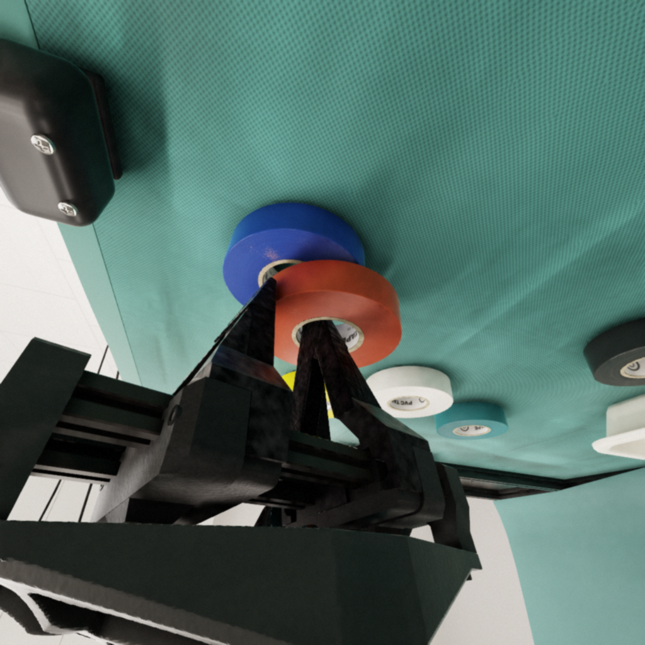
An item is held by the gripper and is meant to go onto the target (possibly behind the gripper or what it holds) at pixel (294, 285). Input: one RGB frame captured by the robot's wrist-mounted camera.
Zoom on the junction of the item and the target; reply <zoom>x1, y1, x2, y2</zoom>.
<zoom>130, 100, 470, 440</zoom>
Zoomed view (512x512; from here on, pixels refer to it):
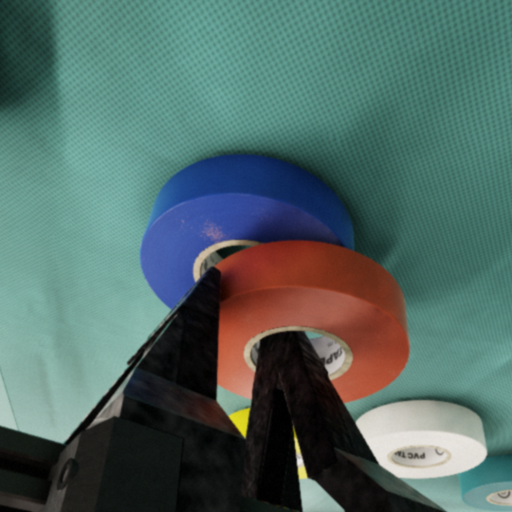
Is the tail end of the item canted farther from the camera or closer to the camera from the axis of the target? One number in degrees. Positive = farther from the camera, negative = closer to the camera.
0
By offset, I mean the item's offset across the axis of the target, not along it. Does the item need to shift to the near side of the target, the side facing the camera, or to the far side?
near
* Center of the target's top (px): (247, 279)
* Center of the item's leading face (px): (300, 314)
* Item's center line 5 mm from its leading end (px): (299, 325)
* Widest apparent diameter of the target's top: 217 px
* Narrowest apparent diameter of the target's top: 143 px
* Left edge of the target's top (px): (139, 268)
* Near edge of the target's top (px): (249, 193)
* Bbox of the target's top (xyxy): [138, 192, 354, 339]
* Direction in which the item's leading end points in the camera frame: [0.05, -0.82, 0.57]
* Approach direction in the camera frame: [0.06, -0.82, 0.57]
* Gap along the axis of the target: 2.4 mm
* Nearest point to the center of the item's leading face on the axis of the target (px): (246, 284)
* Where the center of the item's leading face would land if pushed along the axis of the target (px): (300, 309)
